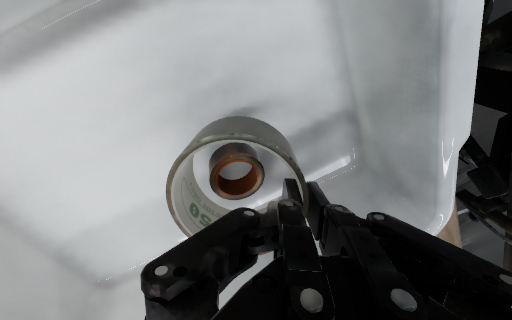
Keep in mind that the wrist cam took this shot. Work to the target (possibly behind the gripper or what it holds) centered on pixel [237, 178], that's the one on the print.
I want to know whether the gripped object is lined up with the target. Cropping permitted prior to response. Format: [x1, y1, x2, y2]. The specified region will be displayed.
[140, 90, 310, 260]
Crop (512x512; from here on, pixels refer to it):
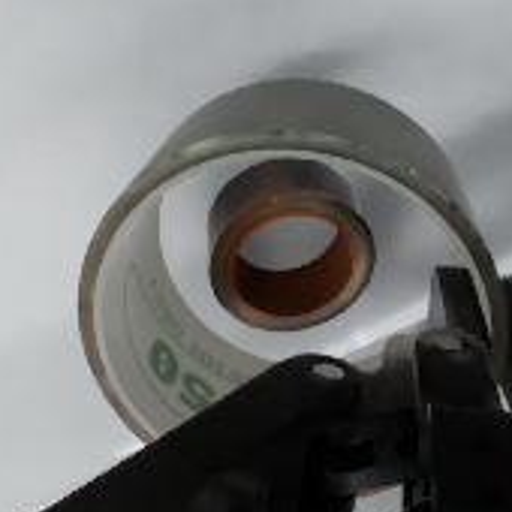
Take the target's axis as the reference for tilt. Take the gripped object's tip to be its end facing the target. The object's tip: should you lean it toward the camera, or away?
toward
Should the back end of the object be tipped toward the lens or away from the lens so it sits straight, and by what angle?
Away from the lens, 11°
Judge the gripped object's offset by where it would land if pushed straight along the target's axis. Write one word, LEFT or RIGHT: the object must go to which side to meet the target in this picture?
LEFT
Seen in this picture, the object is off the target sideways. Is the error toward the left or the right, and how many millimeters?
Toward the right, 5.1 mm
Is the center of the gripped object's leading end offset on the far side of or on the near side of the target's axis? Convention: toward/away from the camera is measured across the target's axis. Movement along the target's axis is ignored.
Near side
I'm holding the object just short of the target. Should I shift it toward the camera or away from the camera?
I should shift it away from the camera.
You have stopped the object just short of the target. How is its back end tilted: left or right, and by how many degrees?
Left, 9°
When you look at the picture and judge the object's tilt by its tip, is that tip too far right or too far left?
The tip is too far right.
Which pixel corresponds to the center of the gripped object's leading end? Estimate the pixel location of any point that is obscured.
[307, 242]
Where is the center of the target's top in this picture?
[294, 267]
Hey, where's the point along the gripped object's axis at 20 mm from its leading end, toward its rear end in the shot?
[302, 276]
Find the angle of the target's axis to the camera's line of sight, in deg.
35
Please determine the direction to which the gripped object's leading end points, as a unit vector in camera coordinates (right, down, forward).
[0.00, -0.37, 0.93]
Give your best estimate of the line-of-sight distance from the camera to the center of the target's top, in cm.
21.4 cm
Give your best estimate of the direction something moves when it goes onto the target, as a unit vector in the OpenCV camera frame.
[-0.19, -0.50, 0.85]
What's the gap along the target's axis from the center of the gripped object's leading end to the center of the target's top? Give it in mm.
12.6 mm
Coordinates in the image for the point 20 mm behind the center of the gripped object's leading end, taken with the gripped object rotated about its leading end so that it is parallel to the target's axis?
[319, 286]
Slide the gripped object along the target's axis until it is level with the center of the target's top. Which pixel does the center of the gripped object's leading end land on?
[300, 217]
